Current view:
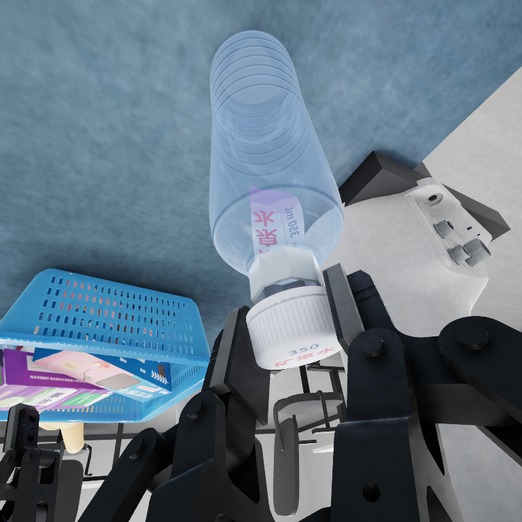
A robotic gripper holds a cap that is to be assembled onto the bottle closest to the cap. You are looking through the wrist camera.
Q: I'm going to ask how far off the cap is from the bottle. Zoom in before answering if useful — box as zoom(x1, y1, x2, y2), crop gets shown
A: zoom(230, 250, 370, 390)
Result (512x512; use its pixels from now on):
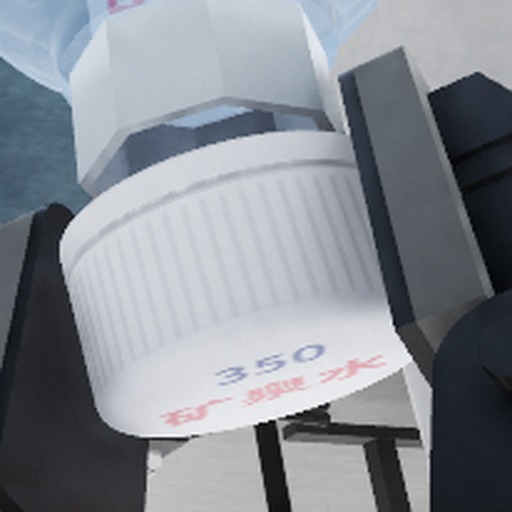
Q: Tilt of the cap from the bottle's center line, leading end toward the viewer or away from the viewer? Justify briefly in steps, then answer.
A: Leading end at (222, 213)
10 mm back along its center line: (252, 309)
If it were straight, that would be at (238, 309)
The difference has a component of 3.5 px away from the viewer
At about 4.13 px/mm, that's 3.5 / 4.13 = 0.8 mm
Its rear end leans asin(0.8 / 10) = 5° that way, so its leading end points toward the viewer
=> Toward
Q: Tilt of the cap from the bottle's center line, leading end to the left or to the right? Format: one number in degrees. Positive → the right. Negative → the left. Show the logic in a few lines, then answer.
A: Leading end at (222, 213)
10 mm back along its center line: (252, 309)
If it were straight, that would be at (238, 309)
The difference has a component of 13.1 px to the right
At about 10.71 px/mm, that's 13.1 / 10.71 = 1.2 mm
Its rear end leans asin(1.2 / 10) = 7° that way, so its leading end points to the left
=> -7
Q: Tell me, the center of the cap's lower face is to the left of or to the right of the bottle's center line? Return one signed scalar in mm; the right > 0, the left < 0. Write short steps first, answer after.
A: Leading end at (222, 213), bottle at (216, 171)
Gap along the axis ≈ 4.9 mm
Pushed straight on, it lands at (215, 170)
Its miss has a component of 0.4 px to the left
Scale that way ≈ 9.94 px/mm
Offset = 0.4 / 9.94 = 0.0 mm
=> 0.0
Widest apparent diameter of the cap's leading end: 336 px
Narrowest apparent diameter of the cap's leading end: 127 px
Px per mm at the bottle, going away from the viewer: 4.8
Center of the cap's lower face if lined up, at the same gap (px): (223, 214)
